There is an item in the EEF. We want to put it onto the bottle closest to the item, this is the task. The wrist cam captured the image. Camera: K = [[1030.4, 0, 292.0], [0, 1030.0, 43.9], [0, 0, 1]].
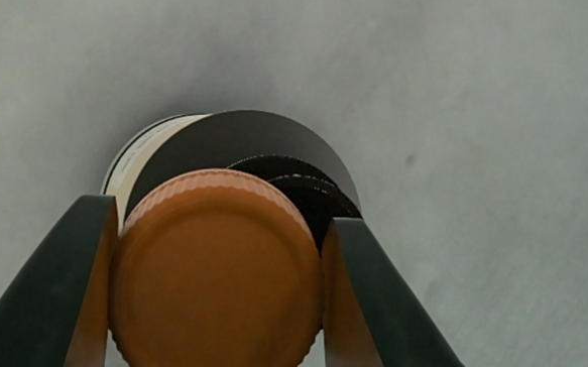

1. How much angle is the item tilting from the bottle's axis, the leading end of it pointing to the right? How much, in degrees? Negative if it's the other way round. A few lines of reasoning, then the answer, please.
Leading end at (215, 270)
10 mm back along its center line: (215, 286)
If it were straight, that would be at (229, 280)
The difference has a component of 13.1 px to the left
At about 7.4 px/mm, that's 13.1 / 7.4 = 1.8 mm
Its tail end leans asin(1.8 / 10) = 10° that way, so its leading end points to the right
Answer: +10

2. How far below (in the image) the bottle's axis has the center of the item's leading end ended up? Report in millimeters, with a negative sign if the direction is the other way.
+1.1

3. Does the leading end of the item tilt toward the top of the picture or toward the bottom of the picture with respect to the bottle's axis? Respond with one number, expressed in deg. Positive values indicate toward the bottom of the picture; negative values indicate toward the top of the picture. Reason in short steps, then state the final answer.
Leading end at (215, 270)
10 mm back along its center line: (215, 286)
If it were straight, that would be at (229, 280)
The difference has a component of 5.4 px toward the bottom of the picture
At about 7.63 px/mm, that's 5.4 / 7.63 = 0.7 mm
Its tail end leans asin(0.7 / 10) = 4° that way, so its leading end points toward the top of the picture
Answer: -4
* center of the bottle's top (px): (296, 255)
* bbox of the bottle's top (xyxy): [219, 176, 371, 336]
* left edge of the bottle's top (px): (218, 258)
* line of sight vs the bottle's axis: 17°
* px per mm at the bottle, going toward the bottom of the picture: 6.7
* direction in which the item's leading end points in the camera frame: [-0.08, 0.01, 1.00]
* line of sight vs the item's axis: 12°
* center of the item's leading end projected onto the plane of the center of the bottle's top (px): (208, 266)
